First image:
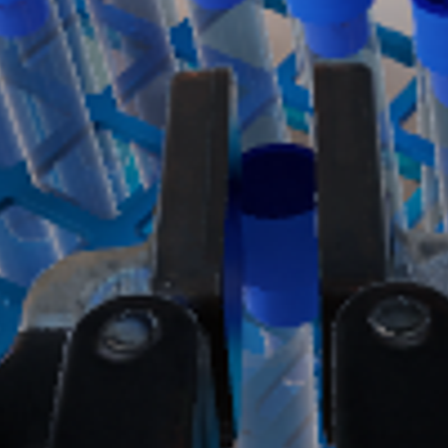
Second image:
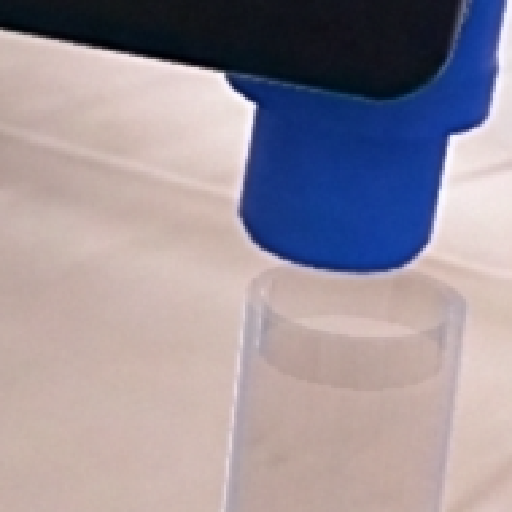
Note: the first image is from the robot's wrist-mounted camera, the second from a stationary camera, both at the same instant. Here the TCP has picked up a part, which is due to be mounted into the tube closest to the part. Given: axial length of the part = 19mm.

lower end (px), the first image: [287, 301]
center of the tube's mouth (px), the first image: [260, 320]
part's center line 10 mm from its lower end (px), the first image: [282, 238]
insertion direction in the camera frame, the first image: [0.01, 0.80, 0.60]
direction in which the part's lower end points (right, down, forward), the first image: [0.02, 0.84, 0.55]
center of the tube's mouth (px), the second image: [357, 301]
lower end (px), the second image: [332, 240]
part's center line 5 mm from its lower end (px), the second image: [347, 150]
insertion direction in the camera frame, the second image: [-0.16, 0.95, 0.27]
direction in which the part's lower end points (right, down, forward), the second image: [-0.22, 0.94, 0.26]
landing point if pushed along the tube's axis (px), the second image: [323, 322]
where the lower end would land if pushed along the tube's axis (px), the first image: [289, 327]
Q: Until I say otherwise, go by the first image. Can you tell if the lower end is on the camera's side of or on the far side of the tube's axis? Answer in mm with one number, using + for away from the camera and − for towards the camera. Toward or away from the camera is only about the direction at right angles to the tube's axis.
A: -1.7
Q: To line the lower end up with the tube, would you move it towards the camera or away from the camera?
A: away
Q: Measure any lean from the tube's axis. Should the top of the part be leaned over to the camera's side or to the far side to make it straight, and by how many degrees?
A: To the camera's side, 3.6 degrees.
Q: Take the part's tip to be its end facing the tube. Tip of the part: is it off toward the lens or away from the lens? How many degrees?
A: Toward the lens, 3.6°
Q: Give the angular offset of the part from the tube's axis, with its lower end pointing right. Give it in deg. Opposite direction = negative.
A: -0.1
